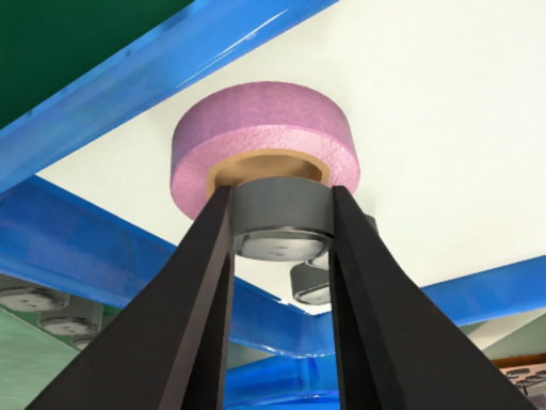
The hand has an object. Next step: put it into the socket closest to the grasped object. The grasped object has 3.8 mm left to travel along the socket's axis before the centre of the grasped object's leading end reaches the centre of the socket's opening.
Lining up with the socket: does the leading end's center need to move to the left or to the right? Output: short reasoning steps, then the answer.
Leading end at (281, 197), socket at (266, 191)
Gap along the axis ≈ 3.8 mm
Pushed straight in, it lands at (280, 185)
Its miss has a component of 14.1 px to the right
Scale that way ≈ 3.88 px/mm
Offset = 14.1 / 3.88 = 3.6 mm
Answer: Left
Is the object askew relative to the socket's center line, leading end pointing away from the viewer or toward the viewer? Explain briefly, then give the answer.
If it were straight, the object would be seen about 57° from end-on
It's seen about 67° from end-on
Its rear end leans 67 - 57 = 10° away from the viewer, so its leading end points toward the viewer
Answer: Toward
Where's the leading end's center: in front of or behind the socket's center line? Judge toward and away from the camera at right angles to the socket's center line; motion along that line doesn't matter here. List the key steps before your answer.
Leading end at (281, 197), socket at (266, 191)
Gap along the axis ≈ 3.8 mm
Pushed straight in, it lands at (280, 185)
Its miss has a component of 4.9 px toward the viewer
Scale that way ≈ 2.17 px/mm
Offset = 4.9 / 2.17 = 2.3 mm
Answer: In front
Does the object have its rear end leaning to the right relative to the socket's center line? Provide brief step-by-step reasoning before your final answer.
Leading end at (281, 197)
10 mm back along its center line: (281, 236)
If it were straight, that would be at (285, 233)
The difference has a component of 4.6 px to the left
At about 4.16 px/mm, that's 4.6 / 4.16 = 1.1 mm
Its rear end leans asin(1.1 / 10) = 6° that way, so its leading end points to the right
Answer: No
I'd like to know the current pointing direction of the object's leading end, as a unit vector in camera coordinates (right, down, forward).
[0.01, -0.93, 0.37]
